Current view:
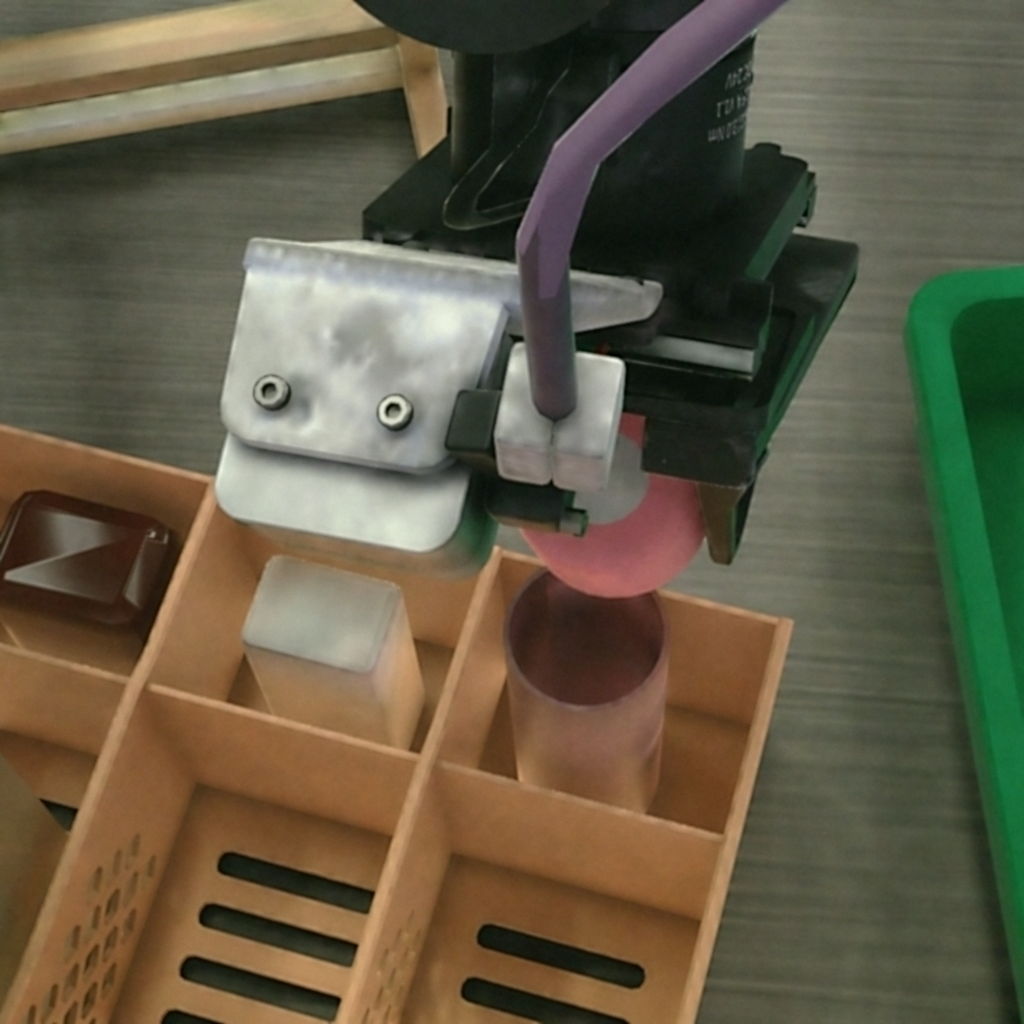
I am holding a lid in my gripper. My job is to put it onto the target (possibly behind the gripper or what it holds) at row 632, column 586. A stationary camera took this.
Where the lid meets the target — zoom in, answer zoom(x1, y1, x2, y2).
zoom(300, 330, 810, 840)
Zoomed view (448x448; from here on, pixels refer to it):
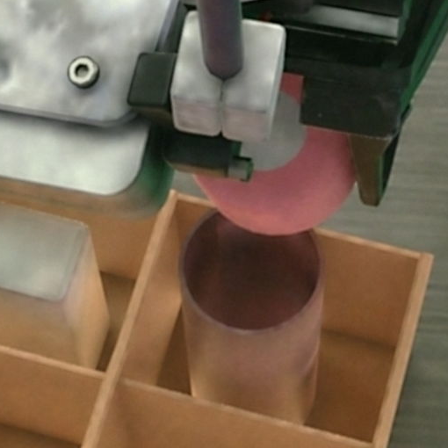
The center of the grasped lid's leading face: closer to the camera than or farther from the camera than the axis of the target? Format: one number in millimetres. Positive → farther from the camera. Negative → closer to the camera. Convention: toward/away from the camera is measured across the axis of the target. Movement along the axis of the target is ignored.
20
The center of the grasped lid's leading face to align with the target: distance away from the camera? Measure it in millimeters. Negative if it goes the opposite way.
-20
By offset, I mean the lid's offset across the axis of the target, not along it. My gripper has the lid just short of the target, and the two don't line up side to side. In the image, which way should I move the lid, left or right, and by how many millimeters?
Left, 8 mm
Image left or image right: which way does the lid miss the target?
Image right
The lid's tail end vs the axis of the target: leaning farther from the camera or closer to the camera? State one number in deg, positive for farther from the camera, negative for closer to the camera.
-10
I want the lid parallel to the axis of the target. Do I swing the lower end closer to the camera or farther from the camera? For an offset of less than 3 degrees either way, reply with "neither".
Closer
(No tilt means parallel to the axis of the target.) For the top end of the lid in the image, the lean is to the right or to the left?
left
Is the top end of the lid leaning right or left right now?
Left
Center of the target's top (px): (251, 265)
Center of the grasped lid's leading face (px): (279, 154)
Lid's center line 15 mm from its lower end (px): (270, 139)
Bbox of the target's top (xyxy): [177, 198, 325, 335]
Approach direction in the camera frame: [0.04, 0.42, 0.91]
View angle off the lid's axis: 17 degrees
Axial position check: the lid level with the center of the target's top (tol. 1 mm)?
No
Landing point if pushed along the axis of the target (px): (278, 201)
